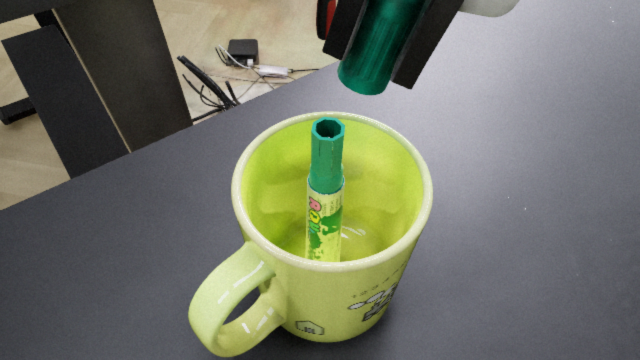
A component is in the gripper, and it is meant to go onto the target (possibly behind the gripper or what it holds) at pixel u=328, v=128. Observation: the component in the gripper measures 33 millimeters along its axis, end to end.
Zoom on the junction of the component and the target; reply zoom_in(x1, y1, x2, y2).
zoom_in(210, 0, 450, 240)
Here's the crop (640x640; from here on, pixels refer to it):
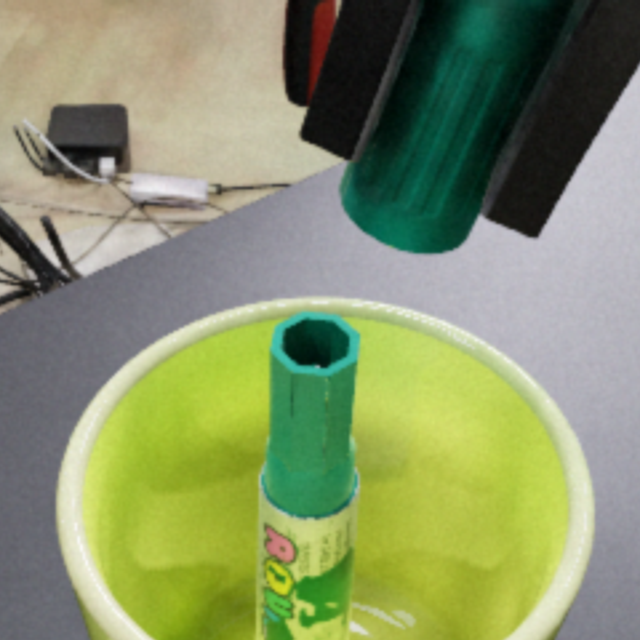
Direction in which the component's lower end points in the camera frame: [-0.25, 0.56, 0.79]
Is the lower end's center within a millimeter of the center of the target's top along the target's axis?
No
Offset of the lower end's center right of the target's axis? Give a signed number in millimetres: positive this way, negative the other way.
10.2
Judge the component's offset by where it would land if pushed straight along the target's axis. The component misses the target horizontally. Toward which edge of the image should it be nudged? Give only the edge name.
left
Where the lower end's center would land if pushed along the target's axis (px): (388, 341)
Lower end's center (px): (404, 206)
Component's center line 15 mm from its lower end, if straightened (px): (418, 95)
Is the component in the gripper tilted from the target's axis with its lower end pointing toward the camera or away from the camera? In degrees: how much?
2° away
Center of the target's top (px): (315, 342)
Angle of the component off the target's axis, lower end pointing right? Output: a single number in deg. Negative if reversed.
-14
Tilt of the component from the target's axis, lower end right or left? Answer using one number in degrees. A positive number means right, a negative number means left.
-14
